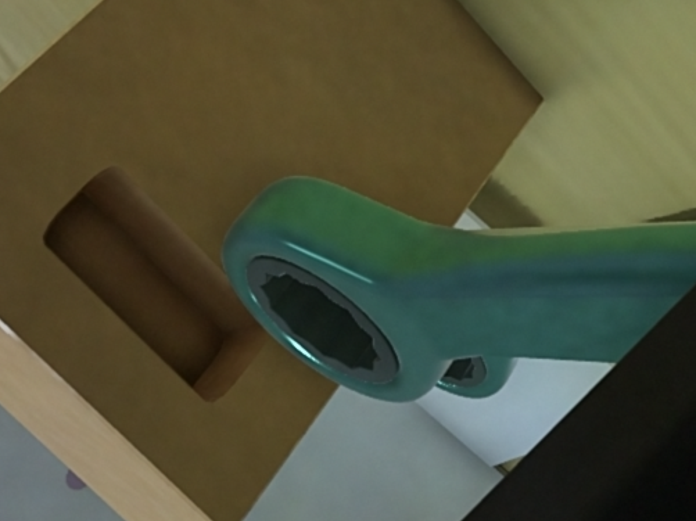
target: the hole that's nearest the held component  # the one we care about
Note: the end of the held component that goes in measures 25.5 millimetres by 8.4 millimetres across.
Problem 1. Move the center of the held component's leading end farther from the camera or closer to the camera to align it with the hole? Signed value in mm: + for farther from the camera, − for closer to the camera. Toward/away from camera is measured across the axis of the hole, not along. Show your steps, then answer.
Leading end at [276, 290], hole at [162, 283]
Gap along the axis ≈ 26.3 mm
Pushed straight in, it lands at [174, 319]
Its miss has a component of 2.4 px farther from the camera
Scale that way ≈ 7.87 px/mm
Offset = 2.4 / 7.87 = 0.3 mm
=> -0.3

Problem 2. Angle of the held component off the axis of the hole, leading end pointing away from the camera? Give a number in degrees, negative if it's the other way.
-2

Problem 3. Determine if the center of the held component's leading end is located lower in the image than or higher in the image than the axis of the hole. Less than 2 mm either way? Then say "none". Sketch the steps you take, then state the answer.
Leading end at [276, 290], hole at [162, 283]
Gap along the axis ≈ 26.3 mm
Pushed straight in, it lands at [174, 319]
Its miss has a component of 37.8 px down in the image
Scale that way ≈ 8.32 px/mm
Offset = 37.8 / 8.32 = 4.5 mm
=> Lower

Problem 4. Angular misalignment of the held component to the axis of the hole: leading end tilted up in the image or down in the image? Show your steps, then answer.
Leading end at [276, 290]
50 mm back along its center line: [611, 294]
If it were straight, that would be at [574, 204]
The difference has a component of 97.4 px down in the image
At about 12.94 px/mm, that's 97.4 / 12.94 = 7.5 mm
Its tail end leans asin(7.5 / 50) = 9° that way, so its leading end points up in the image
=> Up
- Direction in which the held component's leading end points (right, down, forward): [-0.65, 0.15, 0.74]
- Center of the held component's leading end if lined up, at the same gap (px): [262, 249]
